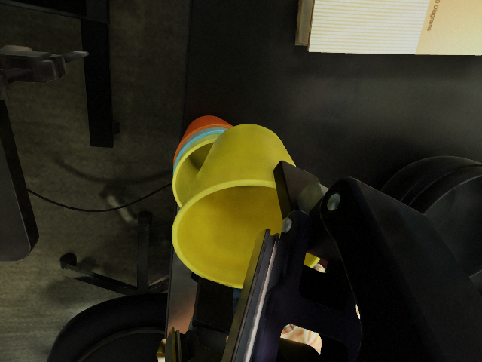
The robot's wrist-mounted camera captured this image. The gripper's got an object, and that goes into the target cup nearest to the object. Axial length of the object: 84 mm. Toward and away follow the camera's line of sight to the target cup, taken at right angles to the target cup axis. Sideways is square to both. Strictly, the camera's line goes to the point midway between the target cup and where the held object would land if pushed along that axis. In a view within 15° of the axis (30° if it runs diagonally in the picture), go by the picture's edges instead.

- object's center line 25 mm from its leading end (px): [248, 176]
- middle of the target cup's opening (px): [222, 185]
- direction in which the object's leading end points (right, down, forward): [0.01, -0.59, 0.81]
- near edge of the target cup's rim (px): [204, 144]
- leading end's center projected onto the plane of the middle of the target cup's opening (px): [245, 153]
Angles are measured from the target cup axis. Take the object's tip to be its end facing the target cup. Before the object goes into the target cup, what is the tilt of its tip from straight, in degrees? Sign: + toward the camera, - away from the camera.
+4.9°
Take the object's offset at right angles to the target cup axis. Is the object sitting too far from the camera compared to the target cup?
No
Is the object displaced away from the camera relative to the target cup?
No
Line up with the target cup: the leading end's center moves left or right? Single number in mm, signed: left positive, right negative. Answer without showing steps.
26
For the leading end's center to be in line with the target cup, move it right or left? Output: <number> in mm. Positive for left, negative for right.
26
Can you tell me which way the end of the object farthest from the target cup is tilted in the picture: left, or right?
Left
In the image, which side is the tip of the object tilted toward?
Right
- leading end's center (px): [247, 157]
